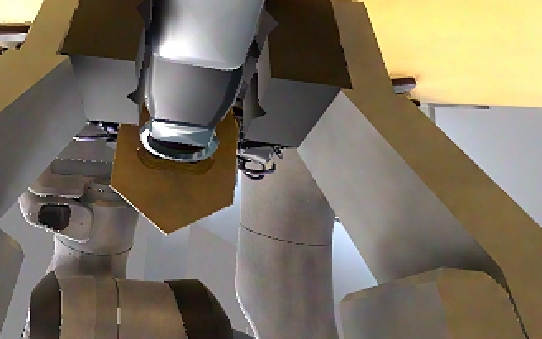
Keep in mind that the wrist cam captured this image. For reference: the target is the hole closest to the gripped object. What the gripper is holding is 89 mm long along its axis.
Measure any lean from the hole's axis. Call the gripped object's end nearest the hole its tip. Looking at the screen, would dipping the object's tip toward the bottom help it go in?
No

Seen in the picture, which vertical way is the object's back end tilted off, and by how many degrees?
Up, 26°

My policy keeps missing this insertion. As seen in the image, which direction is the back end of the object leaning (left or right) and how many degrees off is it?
Right, 5 degrees

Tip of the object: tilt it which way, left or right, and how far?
5° to the right

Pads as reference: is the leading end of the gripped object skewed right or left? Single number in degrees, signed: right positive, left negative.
-1
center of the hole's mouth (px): [175, 156]
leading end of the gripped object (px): [175, 157]

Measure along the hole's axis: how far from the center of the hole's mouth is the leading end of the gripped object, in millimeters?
Unclear from nearly end-on: roughly 0 to 5 mm. A look from the side would help.
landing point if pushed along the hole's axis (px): [175, 156]
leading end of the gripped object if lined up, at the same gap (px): [175, 157]
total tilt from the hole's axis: 27 deg
